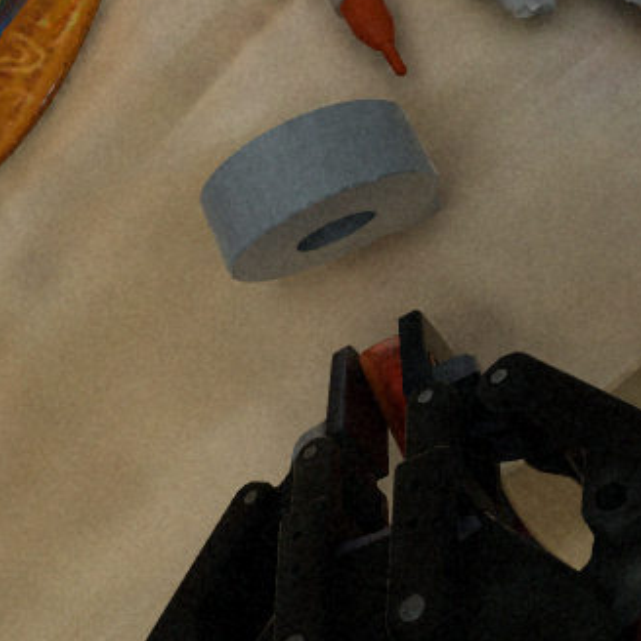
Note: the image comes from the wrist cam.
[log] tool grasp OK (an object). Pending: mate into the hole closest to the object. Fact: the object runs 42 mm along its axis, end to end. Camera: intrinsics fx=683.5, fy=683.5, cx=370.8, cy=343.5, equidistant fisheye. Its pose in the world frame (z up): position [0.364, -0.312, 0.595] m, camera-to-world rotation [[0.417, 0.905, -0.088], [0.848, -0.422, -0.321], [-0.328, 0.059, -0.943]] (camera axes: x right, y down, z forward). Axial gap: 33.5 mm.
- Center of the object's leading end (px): [388, 343]
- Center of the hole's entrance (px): [336, 231]
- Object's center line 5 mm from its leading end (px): [395, 359]
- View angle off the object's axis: 80.1 deg
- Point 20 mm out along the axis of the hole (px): [366, 295]
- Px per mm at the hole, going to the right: 3.6
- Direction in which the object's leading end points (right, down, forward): [-0.40, -0.90, 0.18]
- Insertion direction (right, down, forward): [-0.42, -0.90, 0.09]
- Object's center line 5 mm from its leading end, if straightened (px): [395, 359]
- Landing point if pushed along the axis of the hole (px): [341, 242]
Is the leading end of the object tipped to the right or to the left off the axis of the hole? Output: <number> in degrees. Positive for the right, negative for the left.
+0.8
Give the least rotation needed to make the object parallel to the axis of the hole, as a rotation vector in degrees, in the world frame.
[0, 5, -1]
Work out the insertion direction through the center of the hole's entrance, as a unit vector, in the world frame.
[-1.00, 0.00, 0.00]
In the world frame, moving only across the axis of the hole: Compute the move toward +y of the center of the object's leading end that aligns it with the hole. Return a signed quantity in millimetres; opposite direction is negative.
+4.3
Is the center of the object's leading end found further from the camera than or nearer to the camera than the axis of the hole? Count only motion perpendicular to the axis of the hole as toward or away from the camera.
Further
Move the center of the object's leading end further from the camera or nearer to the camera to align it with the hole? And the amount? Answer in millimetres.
Nearer, 14.1 mm
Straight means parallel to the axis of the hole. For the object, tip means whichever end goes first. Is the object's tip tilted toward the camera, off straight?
No.
